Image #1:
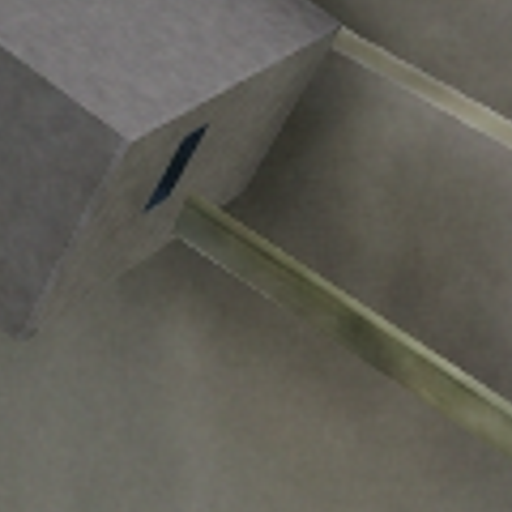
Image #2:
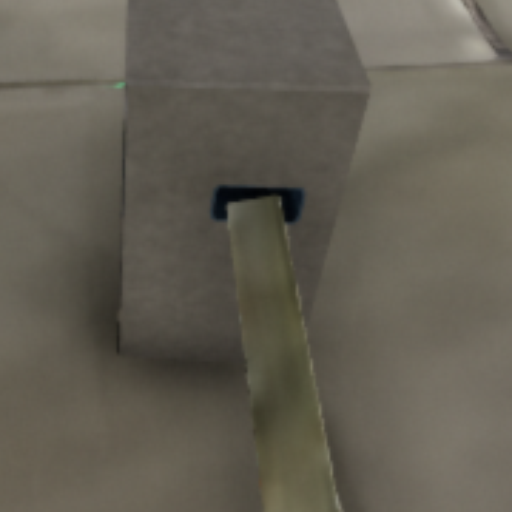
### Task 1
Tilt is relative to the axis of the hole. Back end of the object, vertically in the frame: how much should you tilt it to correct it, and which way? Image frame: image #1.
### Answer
3°, down
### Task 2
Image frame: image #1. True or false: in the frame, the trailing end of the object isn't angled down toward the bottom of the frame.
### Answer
True
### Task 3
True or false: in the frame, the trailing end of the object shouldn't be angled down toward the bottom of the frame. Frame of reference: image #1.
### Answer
False
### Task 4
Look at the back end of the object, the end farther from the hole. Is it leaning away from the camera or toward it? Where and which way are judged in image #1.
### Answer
Away
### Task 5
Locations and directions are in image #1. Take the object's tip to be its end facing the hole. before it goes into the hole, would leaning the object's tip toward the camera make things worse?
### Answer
yes
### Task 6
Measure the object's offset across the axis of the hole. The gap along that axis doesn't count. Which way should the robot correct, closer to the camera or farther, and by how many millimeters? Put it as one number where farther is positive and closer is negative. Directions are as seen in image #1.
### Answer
+2.4 mm
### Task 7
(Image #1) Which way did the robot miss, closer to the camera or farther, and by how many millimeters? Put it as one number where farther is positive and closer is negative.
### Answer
-2.4 mm
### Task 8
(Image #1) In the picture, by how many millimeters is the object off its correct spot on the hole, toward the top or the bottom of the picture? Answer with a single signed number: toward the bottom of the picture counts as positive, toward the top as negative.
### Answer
+2.9 mm
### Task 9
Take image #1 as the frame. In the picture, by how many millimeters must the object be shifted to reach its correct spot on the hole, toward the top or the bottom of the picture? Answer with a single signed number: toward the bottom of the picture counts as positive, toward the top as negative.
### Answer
-2.9 mm
